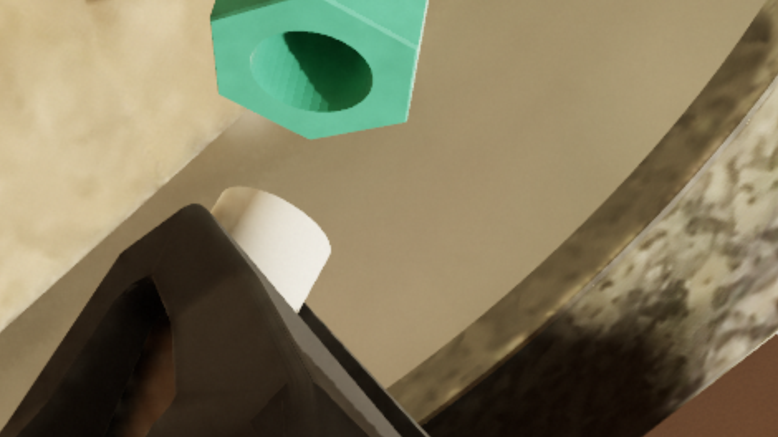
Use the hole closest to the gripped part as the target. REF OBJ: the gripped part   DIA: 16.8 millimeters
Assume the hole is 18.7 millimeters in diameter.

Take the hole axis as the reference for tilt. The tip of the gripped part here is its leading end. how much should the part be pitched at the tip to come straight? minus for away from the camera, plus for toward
-5°
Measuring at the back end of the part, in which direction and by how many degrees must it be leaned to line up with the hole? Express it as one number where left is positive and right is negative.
-15°
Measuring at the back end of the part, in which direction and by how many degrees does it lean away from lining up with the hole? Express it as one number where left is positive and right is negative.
+15°
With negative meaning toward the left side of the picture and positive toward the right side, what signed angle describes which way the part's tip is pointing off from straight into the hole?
+15°
